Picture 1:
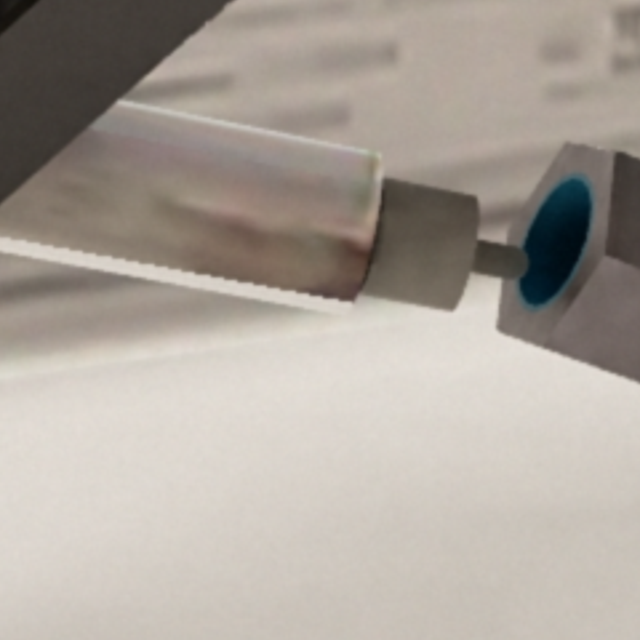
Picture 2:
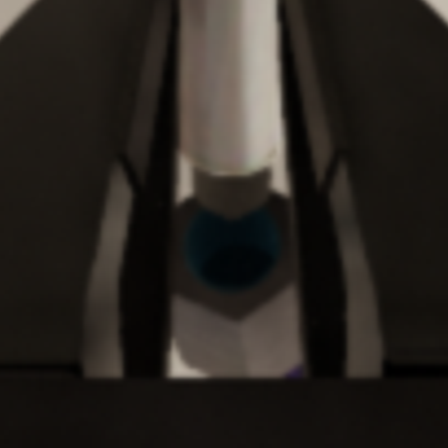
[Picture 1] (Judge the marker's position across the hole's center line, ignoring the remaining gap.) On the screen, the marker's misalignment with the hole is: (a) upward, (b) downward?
(b) downward
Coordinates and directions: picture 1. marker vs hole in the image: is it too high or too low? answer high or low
low
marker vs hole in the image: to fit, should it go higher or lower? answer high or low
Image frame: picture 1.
high
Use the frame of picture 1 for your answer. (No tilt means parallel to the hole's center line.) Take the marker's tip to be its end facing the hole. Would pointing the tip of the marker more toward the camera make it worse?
Yes
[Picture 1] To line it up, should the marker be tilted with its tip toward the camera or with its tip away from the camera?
Tilt it 11.3° with its tip away from the camera.
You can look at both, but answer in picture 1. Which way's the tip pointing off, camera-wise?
Toward the camera.
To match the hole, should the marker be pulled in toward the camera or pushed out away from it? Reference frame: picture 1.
Pulled in
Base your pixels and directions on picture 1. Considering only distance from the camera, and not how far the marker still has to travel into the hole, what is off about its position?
It is too far from the camera
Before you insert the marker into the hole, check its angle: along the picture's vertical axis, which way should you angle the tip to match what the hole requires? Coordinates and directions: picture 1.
Down
